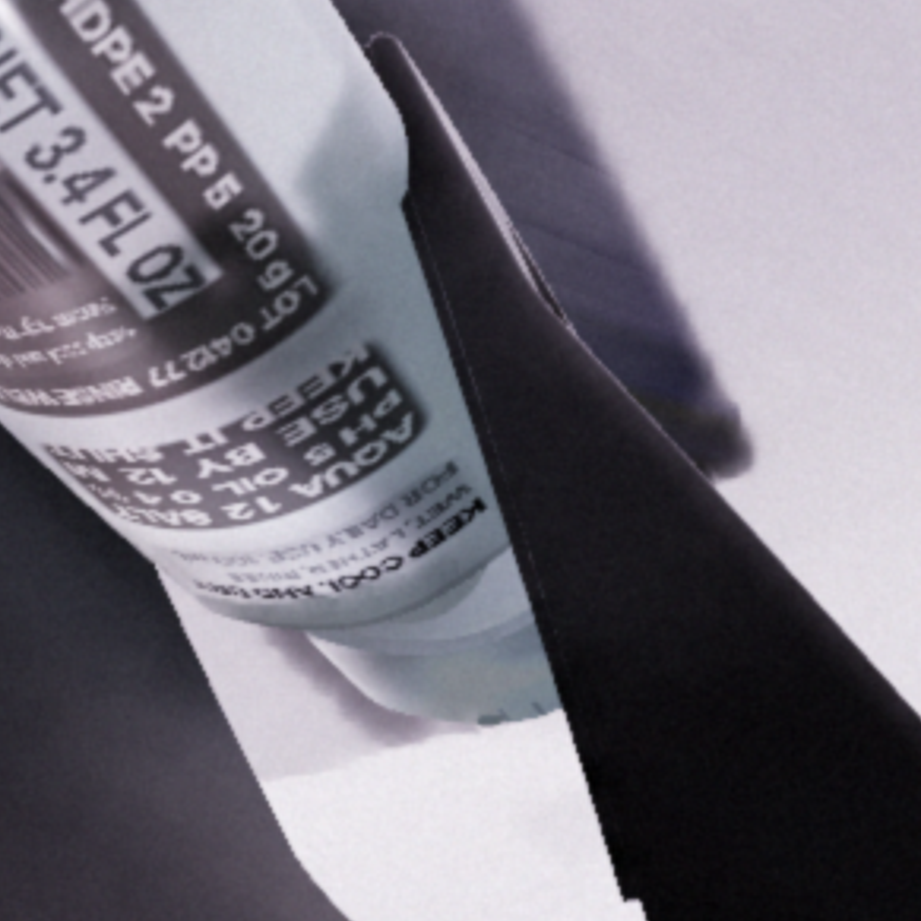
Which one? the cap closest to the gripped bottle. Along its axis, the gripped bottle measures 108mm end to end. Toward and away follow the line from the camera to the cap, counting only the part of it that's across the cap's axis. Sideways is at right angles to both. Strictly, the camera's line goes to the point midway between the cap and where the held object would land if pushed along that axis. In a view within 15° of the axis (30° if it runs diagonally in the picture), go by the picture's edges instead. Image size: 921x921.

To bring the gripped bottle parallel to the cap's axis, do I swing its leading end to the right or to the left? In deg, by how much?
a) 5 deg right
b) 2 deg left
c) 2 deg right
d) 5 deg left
b
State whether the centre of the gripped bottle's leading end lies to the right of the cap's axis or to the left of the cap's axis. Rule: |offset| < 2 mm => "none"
Left
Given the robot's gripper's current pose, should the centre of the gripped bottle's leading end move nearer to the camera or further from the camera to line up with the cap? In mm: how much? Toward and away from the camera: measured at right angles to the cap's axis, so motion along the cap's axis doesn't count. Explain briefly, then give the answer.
Leading end at [419, 550], cap at [460, 534]
Gap along the axis ≈ 4.9 mm
Pushed straight in, it lands at [435, 570]
Its miss has a component of 13.7 px nearer to the camera
Scale that way ≈ 6.95 px/mm
Offset = 13.7 / 6.95 = 2.0 mm
Answer: 2.0 mm further
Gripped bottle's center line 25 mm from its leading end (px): [319, 435]
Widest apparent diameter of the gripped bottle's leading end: 161 px
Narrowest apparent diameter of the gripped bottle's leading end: 129 px
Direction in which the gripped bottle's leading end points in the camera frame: [0.45, 0.64, 0.62]
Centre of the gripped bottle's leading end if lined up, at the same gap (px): [445, 514]
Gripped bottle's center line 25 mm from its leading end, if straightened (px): [324, 429]
